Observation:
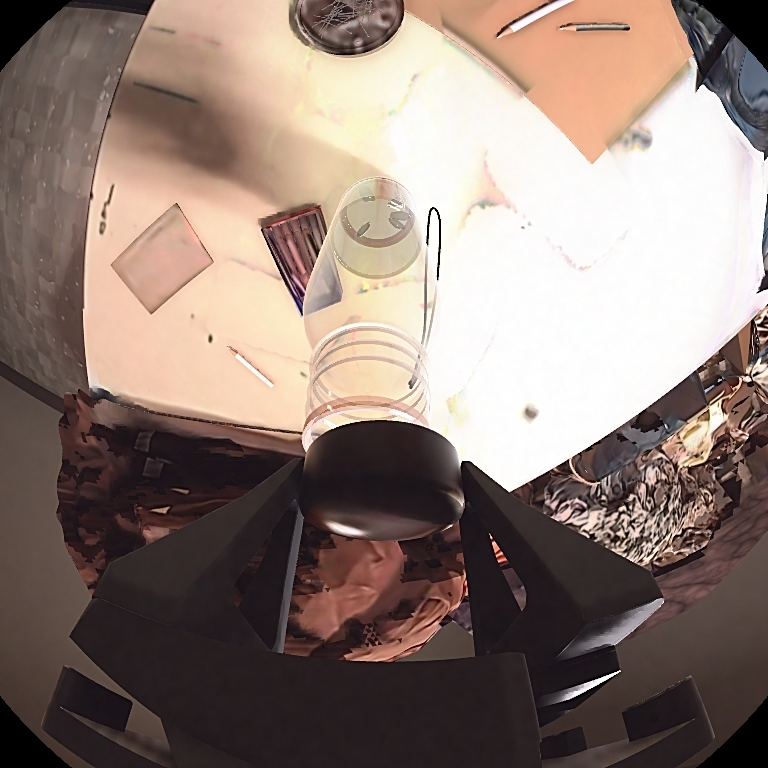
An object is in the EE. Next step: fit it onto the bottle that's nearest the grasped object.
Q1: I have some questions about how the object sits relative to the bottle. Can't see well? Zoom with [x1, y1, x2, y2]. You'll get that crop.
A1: [250, 310, 530, 590]
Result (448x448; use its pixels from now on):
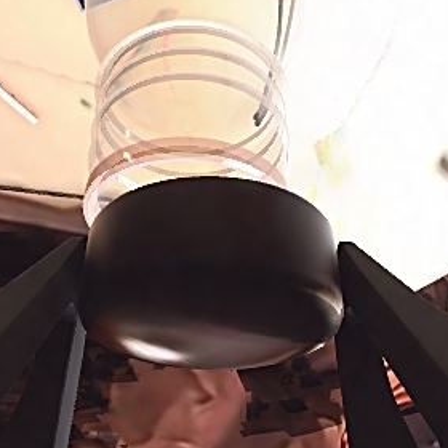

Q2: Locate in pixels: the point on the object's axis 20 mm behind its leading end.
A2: (210, 333)

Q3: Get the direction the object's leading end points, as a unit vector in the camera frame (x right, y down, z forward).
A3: [0.01, -0.73, 0.69]

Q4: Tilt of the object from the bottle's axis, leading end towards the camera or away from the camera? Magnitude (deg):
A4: 0 degrees

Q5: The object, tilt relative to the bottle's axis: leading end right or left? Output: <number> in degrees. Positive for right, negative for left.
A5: 1

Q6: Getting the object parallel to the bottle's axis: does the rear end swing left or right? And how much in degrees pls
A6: right, 1 degree

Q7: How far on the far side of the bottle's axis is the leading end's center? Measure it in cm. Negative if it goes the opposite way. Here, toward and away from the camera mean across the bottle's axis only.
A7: 0.26

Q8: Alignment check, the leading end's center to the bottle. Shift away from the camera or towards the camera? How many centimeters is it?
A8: towards, 0.26 cm

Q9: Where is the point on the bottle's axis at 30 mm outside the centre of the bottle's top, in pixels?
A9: (182, 349)

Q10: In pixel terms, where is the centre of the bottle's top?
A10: (186, 221)

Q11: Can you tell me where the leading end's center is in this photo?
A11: (211, 248)

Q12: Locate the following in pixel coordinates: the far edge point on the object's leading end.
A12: (208, 298)

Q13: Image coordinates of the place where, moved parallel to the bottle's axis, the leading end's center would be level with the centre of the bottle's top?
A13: (211, 228)

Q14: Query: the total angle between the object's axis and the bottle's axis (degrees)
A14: 1 degree
